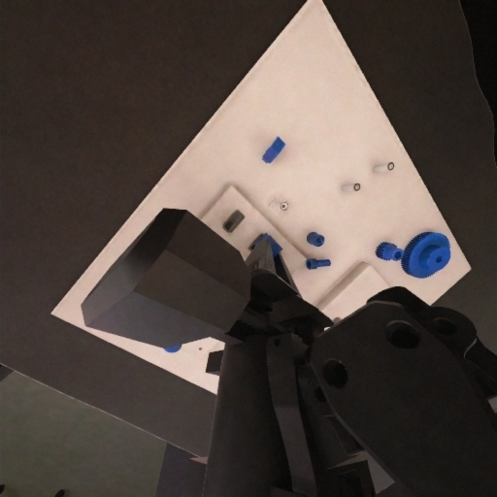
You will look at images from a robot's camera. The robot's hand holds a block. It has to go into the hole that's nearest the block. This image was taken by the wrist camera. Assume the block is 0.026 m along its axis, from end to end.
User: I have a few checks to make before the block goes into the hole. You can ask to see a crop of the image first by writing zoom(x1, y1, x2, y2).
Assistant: zoom(200, 190, 300, 290)
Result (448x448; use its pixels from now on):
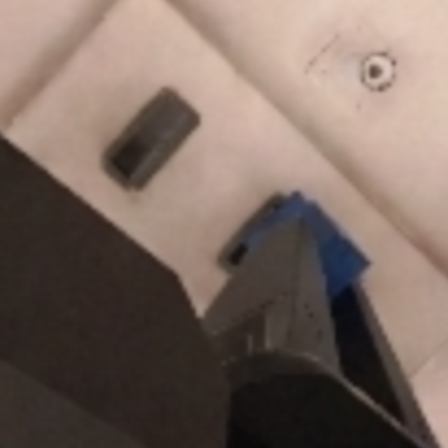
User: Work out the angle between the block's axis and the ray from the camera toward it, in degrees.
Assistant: 33°
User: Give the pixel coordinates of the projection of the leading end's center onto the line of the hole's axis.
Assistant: [268, 247]
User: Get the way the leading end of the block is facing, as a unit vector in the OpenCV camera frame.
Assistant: [-0.23, -0.49, 0.84]
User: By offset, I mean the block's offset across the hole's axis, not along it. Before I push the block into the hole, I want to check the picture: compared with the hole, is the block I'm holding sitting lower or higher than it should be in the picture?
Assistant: higher
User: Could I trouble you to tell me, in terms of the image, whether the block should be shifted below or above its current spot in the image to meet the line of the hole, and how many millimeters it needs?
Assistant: Below, 5.0 mm
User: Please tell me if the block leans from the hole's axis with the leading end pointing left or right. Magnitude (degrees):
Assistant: Unclear from this view: probably between 36° left and 6° right. A closer look or another angle would help.
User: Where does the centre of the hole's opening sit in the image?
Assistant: [266, 244]
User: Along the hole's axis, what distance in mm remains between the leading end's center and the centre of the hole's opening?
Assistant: Unclear from this far: about 0 to 15 mm. A closer look would help.
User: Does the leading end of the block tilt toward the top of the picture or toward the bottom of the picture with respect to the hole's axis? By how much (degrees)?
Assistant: Unclear from this view: probably between 25° up and 18° down. I'd look again from closer, or from another side.
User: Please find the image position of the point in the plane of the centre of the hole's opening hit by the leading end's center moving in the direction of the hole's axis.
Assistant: [278, 223]
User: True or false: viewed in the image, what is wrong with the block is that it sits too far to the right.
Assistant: True
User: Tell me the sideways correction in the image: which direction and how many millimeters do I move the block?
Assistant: Left, 3.0 mm
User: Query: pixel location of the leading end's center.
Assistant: [281, 226]
